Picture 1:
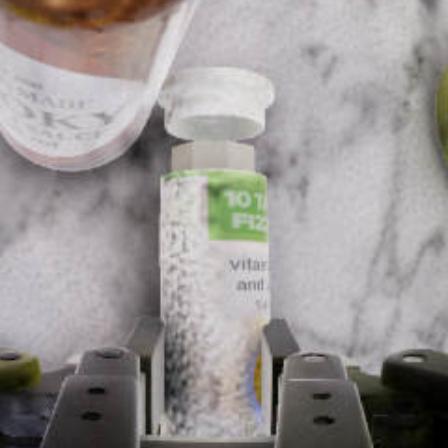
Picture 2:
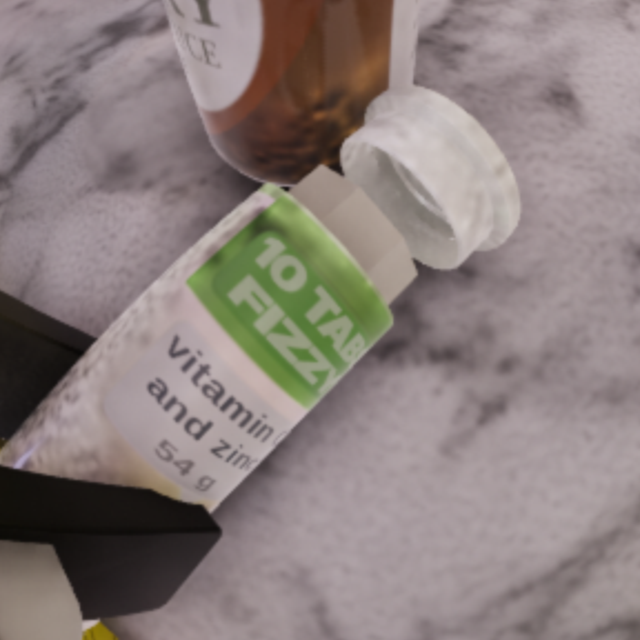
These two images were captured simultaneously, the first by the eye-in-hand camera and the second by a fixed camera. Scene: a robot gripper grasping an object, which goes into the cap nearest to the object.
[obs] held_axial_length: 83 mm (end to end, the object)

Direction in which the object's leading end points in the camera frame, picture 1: [-0.01, -0.94, 0.33]
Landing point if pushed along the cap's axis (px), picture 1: [213, 126]
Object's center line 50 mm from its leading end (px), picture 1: [214, 333]
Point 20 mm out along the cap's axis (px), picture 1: [215, 198]
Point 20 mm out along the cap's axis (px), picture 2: [309, 288]
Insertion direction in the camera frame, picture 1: [0.00, -0.94, 0.35]
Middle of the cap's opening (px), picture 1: [215, 128]
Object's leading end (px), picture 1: [213, 150]
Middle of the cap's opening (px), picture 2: [396, 208]
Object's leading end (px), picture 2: [362, 224]
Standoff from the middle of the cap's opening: 7.0 mm
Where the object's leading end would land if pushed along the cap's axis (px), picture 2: [392, 197]
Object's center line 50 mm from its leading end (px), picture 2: [135, 443]
